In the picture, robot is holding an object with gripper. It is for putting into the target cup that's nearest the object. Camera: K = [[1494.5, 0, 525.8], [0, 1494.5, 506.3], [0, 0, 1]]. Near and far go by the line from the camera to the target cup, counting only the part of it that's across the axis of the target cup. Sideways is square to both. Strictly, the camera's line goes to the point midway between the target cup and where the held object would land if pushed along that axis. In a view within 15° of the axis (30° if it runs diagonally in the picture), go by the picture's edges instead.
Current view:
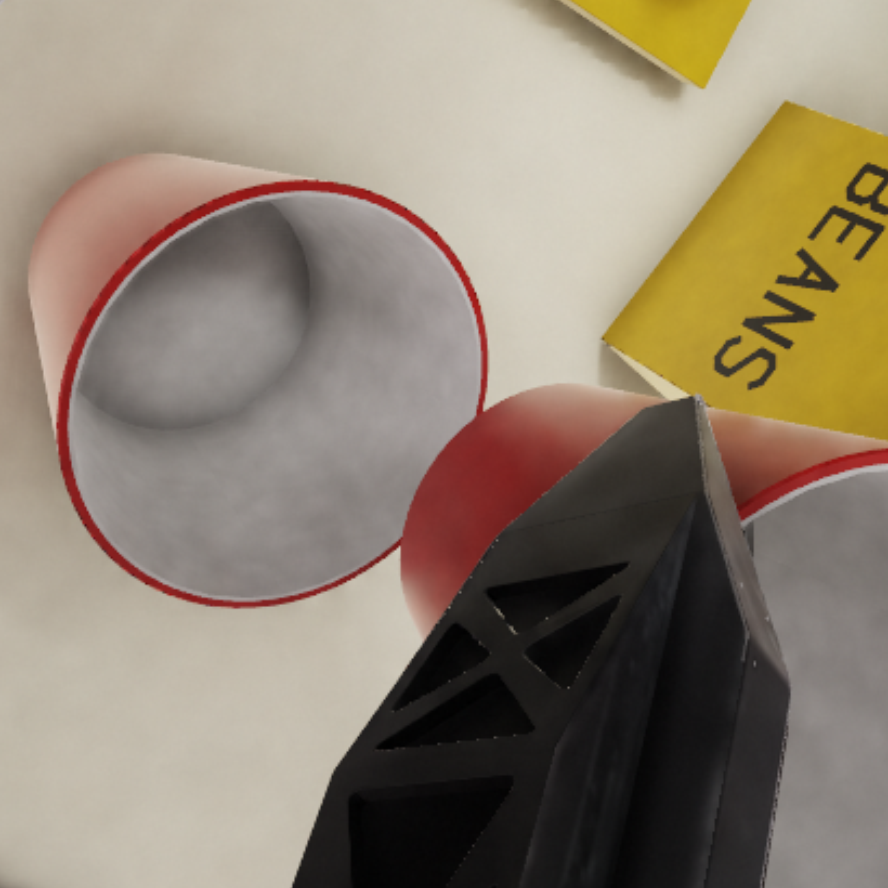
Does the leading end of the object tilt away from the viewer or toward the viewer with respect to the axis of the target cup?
Away

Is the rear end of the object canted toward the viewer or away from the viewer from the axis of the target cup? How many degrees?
Toward, 6 degrees

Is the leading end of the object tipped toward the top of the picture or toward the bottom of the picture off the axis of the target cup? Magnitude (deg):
Down, 1 degree

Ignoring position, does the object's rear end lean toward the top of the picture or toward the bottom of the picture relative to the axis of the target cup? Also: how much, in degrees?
Up, 1 degree

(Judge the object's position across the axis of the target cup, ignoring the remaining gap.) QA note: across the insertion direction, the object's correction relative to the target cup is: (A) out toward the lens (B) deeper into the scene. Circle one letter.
A

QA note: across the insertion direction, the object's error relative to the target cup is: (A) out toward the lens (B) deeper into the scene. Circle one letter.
B
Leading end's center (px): [545, 535]
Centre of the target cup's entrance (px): [289, 407]
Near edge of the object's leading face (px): [445, 440]
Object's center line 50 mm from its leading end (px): [830, 756]
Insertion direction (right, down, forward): [-0.51, -0.43, 0.75]
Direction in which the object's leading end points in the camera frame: [-0.46, -0.35, 0.81]
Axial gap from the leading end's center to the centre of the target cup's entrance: 29.6 mm
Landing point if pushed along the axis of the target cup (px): [423, 431]
